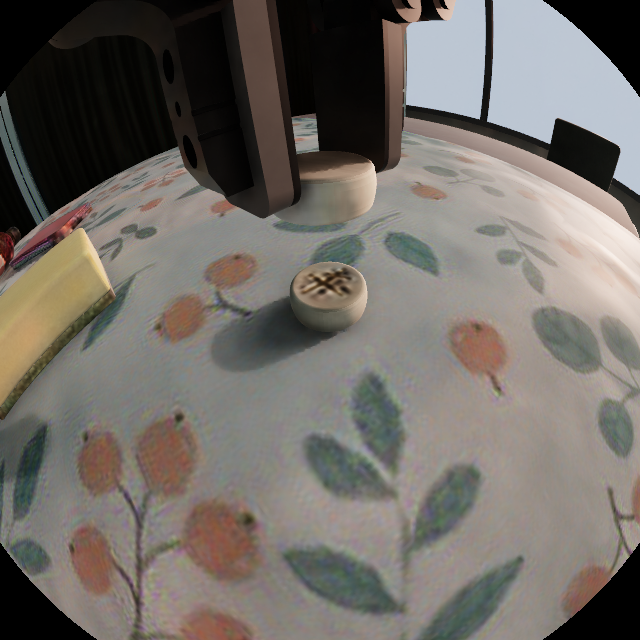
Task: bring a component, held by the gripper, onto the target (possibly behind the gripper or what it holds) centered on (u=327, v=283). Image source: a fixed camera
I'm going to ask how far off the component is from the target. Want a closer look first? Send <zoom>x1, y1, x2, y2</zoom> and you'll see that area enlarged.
<zoom>200, 80, 460, 340</zoom>
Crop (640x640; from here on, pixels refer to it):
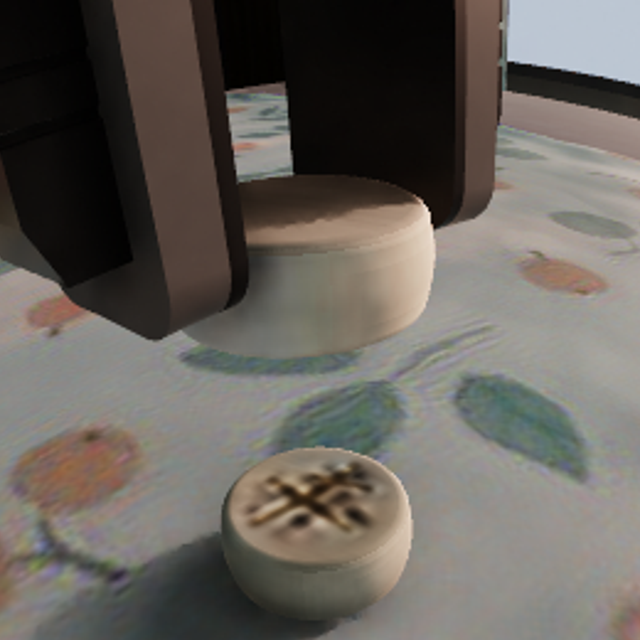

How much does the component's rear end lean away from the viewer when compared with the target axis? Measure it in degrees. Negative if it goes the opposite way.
-1.0

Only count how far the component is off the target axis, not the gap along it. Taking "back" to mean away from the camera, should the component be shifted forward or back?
back

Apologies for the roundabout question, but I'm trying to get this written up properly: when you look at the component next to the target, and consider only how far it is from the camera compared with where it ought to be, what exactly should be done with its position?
Move it farther from the camera
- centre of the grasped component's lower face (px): [299, 302]
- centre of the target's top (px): [314, 499]
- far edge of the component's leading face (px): [296, 258]
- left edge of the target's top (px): [219, 506]
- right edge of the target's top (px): [409, 494]
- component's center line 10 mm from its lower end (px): [292, 204]
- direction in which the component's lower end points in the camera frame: [0.07, 0.64, 0.76]
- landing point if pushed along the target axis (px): [314, 521]
